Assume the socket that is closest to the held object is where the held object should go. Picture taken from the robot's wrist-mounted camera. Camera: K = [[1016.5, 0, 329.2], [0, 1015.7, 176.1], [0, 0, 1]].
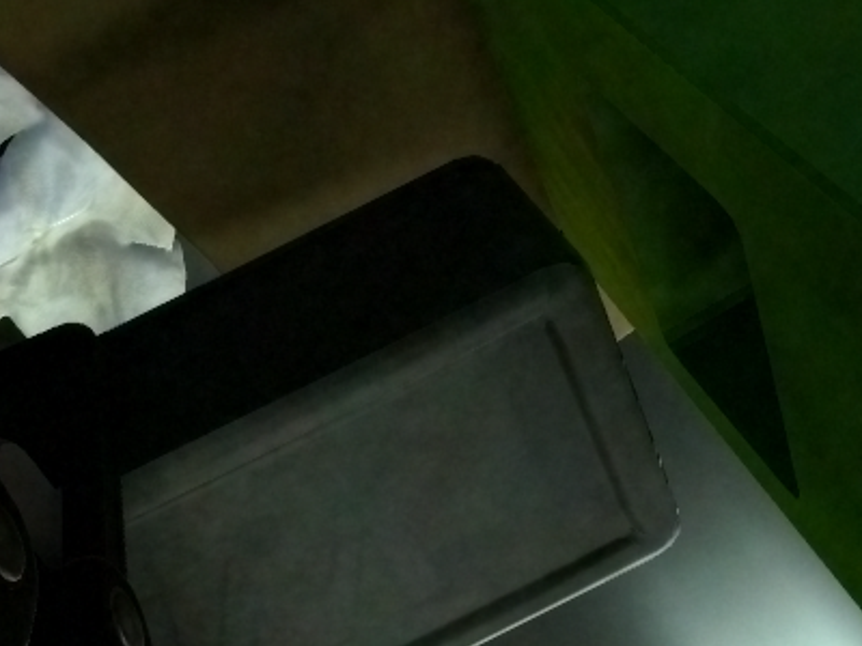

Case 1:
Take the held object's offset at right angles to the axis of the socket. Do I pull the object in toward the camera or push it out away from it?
Pull it in toward the camera, 5.0 mm.

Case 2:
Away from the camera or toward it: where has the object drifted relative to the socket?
Away from it

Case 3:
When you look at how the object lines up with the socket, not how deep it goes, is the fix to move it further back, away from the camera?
No

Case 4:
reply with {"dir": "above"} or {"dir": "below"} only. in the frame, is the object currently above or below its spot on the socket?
{"dir": "above"}

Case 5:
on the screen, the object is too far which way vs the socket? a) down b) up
b

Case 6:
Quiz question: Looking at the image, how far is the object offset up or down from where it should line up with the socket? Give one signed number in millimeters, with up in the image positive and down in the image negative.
+0.9 mm

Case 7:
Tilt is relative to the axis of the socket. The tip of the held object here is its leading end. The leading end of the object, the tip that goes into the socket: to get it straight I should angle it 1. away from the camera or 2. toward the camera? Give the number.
2

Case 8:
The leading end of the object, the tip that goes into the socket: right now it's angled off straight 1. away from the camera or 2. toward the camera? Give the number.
1

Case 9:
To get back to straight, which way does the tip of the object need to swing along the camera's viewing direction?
Toward the camera

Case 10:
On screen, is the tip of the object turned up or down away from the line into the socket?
down
